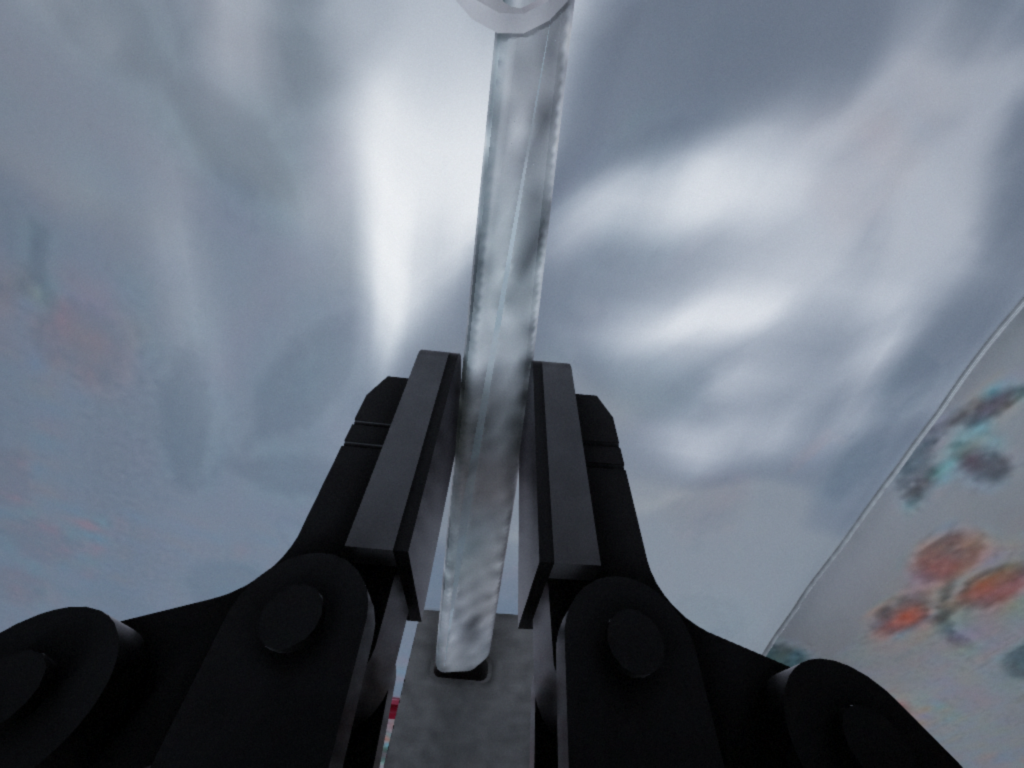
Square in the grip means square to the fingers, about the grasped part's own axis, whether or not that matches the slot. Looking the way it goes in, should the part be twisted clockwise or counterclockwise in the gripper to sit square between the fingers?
It should be twisted clockwise in the gripper.
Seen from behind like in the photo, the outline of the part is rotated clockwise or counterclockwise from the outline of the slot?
counterclockwise
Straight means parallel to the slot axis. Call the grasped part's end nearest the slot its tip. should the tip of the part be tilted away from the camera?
no
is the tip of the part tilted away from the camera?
yes
